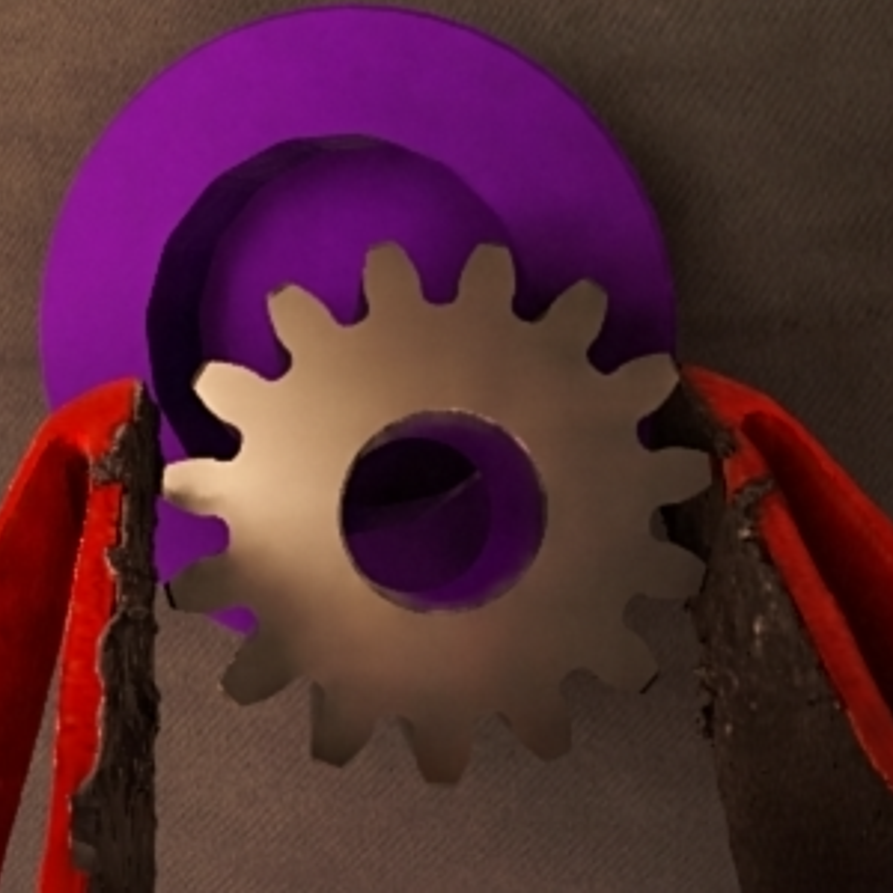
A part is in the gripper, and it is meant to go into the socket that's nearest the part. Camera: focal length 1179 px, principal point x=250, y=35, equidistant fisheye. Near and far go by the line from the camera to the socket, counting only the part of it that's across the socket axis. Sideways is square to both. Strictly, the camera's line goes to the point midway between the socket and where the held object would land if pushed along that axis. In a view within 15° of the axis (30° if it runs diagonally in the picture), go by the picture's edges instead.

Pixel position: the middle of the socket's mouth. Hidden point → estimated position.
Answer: x=332, y=336
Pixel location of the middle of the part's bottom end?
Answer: x=413, y=514
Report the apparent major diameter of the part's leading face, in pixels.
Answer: 441
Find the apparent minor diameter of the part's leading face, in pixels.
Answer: 428
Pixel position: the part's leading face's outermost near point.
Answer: x=603, y=407
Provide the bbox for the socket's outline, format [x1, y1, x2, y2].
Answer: [146, 134, 534, 532]
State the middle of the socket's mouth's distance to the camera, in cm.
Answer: 12.5 cm
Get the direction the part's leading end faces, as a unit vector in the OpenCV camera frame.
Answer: [0.05, 0.40, 0.91]
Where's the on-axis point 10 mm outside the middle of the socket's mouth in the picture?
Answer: x=304, y=342
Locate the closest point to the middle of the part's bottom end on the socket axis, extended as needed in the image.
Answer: x=302, y=343
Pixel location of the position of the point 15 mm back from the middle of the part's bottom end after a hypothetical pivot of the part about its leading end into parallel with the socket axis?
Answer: x=374, y=552
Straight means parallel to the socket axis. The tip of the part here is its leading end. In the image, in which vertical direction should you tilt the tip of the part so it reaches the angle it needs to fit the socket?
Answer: Up
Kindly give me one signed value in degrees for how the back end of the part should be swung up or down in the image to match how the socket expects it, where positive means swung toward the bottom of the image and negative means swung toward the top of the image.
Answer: +3°
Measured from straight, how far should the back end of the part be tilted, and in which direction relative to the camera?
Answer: 21°, away from the camera
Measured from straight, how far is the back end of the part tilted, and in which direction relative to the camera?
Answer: 21°, toward the camera
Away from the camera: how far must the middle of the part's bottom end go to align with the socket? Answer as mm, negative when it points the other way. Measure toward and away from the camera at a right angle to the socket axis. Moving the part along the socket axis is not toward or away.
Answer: 1.3
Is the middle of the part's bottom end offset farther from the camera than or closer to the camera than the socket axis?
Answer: Closer
